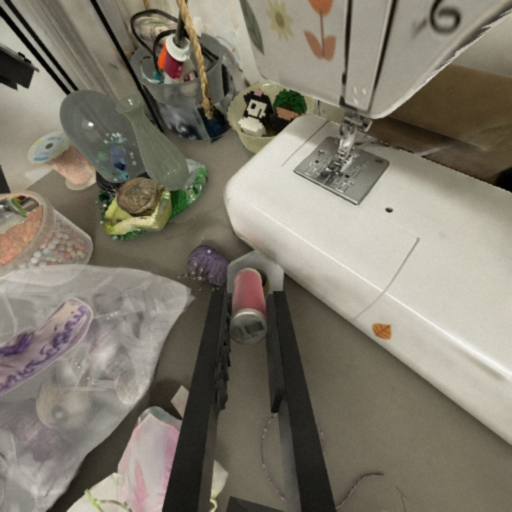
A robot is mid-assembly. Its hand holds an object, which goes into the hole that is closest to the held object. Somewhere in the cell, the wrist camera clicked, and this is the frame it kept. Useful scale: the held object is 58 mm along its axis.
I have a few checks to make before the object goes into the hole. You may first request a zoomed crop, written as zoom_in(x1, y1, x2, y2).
zoom_in(190, 230, 300, 340)
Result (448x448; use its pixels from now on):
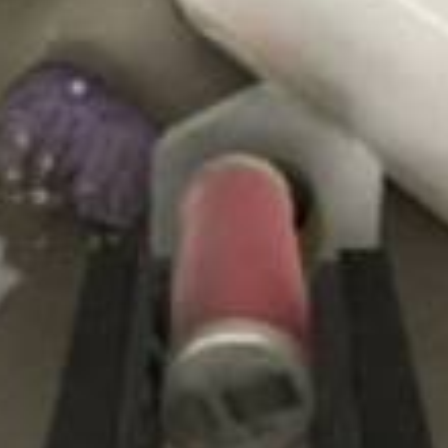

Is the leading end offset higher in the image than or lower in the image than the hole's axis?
higher

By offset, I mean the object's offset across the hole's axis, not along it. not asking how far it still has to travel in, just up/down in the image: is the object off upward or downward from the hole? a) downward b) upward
b

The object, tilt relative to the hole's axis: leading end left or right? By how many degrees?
left, 1°

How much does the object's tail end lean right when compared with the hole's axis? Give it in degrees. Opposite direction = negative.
+1

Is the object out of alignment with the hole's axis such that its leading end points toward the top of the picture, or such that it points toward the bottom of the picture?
up
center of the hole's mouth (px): [265, 221]
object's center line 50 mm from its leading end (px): [237, 370]
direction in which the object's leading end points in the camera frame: [-0.04, -0.33, 0.94]
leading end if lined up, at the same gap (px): [266, 233]
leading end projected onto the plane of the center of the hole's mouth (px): [236, 194]
